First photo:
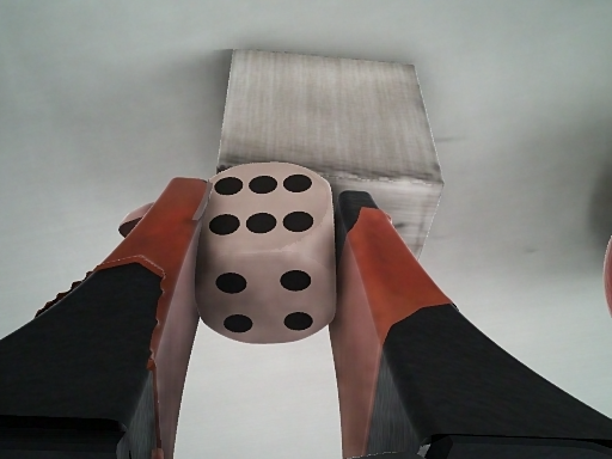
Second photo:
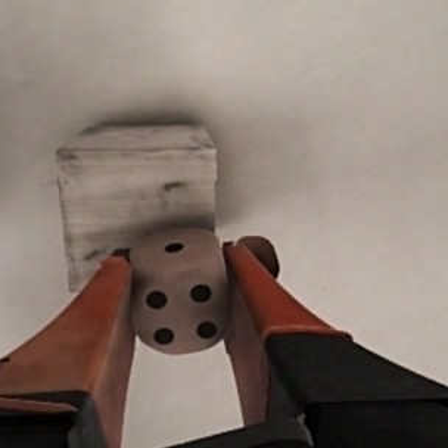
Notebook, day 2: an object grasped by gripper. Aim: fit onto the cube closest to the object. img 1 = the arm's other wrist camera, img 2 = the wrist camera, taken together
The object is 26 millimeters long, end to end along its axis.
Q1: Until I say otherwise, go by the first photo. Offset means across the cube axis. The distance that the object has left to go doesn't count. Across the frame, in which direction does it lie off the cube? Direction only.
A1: left

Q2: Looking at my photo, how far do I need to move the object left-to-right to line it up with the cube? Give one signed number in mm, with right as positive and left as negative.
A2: +11.3 mm

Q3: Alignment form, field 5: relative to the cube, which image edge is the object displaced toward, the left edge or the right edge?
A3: Left edge

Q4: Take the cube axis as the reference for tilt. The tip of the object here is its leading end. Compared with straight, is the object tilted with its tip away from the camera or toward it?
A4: It's tilted with its tip away from the camera.

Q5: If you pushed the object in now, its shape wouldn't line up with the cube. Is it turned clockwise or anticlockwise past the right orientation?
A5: It's turned anticlockwise past it.

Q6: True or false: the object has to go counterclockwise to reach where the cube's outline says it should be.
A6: False.

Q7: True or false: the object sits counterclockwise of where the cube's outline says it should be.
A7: True.

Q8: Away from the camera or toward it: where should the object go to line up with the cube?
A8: Away from it

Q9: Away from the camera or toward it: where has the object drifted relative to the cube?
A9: Toward it
